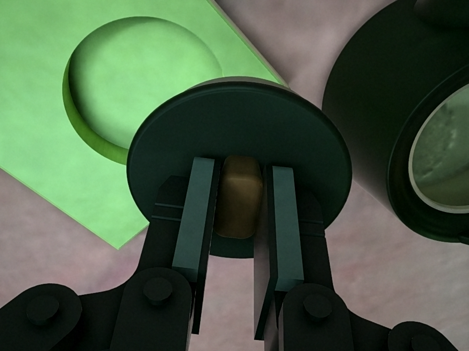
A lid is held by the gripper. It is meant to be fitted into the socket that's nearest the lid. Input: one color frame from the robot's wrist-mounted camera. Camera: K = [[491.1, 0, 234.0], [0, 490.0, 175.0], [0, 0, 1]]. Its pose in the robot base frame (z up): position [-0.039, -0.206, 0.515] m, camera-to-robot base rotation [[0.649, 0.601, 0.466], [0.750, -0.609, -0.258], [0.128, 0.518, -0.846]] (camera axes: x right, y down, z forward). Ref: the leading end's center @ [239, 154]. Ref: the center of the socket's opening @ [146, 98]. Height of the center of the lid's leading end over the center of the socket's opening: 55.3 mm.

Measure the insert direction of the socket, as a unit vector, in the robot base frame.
[0.00, 0.00, -1.00]
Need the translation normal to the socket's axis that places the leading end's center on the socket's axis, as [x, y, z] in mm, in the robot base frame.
[-15.6, -24.0, 0.0]
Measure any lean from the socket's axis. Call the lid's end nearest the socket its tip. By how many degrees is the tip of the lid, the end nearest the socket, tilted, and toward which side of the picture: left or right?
10° to the right
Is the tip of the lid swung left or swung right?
It's swung right.
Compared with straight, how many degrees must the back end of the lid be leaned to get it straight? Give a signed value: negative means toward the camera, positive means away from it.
-8°
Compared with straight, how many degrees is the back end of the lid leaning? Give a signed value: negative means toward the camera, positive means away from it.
+8°
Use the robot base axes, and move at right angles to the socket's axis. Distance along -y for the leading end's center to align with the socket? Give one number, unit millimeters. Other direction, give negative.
24.0
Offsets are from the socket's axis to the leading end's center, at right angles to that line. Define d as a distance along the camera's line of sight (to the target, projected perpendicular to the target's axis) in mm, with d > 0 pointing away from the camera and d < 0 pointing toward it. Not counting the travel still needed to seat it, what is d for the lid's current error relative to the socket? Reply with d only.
-2.5
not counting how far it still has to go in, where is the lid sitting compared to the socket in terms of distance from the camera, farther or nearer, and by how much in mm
nearer, 2.5 mm
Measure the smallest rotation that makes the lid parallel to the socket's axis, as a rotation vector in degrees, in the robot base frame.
[-12, 0, 0]
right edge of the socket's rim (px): [226, 91]
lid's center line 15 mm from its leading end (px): [238, 188]
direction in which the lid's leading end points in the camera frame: [0.04, -0.63, 0.77]
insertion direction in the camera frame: [-0.13, -0.52, 0.85]
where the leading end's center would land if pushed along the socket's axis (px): [220, 85]
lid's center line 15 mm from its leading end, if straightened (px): [247, 181]
